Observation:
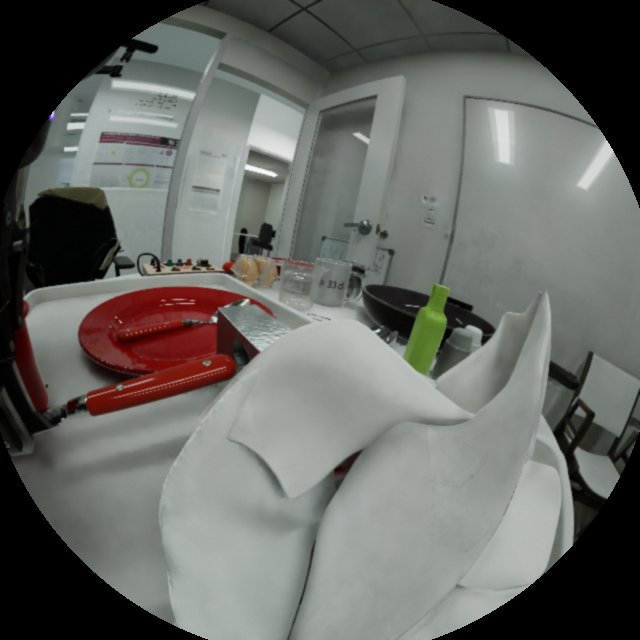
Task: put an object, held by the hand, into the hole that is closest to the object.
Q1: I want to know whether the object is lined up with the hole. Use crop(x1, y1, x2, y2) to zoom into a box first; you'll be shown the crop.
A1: crop(110, 290, 270, 450)
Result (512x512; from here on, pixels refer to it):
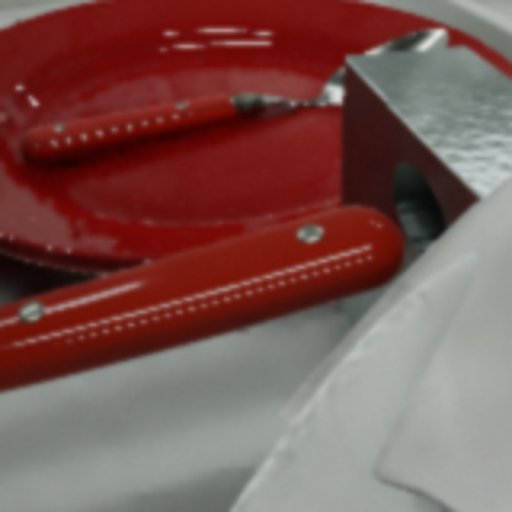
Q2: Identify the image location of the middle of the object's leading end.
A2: [400, 235]
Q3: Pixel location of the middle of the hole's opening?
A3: [418, 211]
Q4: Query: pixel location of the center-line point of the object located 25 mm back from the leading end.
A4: [270, 273]
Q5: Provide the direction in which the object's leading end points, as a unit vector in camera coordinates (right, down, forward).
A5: [0.73, -0.19, 0.66]
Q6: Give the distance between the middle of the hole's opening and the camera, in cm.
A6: 14.2 cm
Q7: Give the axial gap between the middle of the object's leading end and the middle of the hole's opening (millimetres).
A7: 5.3
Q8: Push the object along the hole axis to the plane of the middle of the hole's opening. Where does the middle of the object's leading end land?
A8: [425, 229]
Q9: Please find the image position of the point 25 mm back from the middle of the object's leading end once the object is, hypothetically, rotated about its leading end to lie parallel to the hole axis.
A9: [269, 262]
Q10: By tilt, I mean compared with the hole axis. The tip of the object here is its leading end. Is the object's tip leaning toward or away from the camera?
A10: It's leaning toward the camera.
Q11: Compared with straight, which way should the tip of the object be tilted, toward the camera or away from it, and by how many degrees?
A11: Away from the camera, 3°
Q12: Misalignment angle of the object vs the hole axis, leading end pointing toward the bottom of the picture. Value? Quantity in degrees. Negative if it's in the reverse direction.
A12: -4
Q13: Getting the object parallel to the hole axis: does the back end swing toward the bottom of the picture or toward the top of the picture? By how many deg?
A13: 4° up
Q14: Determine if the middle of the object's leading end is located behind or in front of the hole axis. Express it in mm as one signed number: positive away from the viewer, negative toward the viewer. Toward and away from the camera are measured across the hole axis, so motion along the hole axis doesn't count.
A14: -1.5
